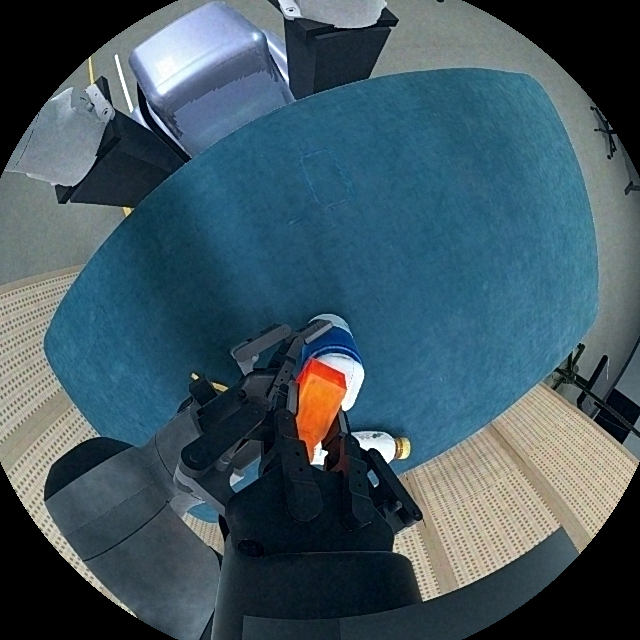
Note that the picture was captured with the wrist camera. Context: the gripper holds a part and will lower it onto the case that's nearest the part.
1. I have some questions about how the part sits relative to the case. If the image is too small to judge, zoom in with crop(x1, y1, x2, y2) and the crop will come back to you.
crop(230, 310, 400, 480)
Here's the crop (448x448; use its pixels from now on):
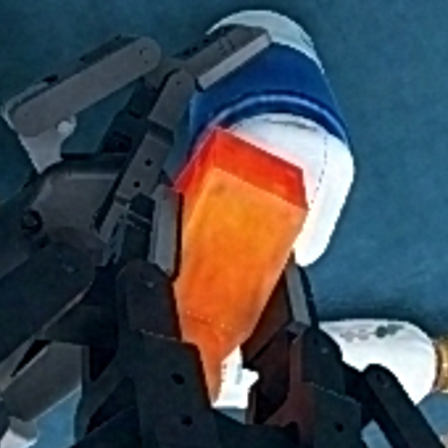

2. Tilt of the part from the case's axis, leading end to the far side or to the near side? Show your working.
If it were straight, the part would be seen about 35° from end-on
It's seen about 40° from end-on
Its rear end leans 40 - 35 = 5° to the far side, so its leading end points to the near side
Answer: Near side

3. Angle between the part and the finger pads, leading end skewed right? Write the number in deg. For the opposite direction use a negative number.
0

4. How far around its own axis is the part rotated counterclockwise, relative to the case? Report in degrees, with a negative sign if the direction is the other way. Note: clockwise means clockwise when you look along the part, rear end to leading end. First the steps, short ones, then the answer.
Across its leading end, its midline runs from [164, 197] to [248, 235]
Matched to the case, that would run from [160, 207] to [253, 226]
So it's rolled about 17° clockwise
Answer: -17

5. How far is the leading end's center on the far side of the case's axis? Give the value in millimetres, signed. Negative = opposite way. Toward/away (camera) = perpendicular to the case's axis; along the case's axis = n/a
-10.6

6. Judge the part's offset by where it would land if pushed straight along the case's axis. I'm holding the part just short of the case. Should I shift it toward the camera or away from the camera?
I should shift it away from the camera.
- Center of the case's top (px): [281, 215]
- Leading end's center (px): [207, 217]
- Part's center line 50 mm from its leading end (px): [201, 344]
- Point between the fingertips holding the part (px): [210, 249]
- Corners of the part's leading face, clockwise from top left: [216, 124], [303, 168], [200, 291], [121, 258]
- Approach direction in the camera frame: [-0.06, -0.31, 0.95]
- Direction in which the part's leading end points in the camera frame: [-0.01, -0.39, 0.92]
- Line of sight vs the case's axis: 36°
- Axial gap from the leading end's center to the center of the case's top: 10.7 mm
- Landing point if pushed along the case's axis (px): [206, 198]
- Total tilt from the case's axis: 6°
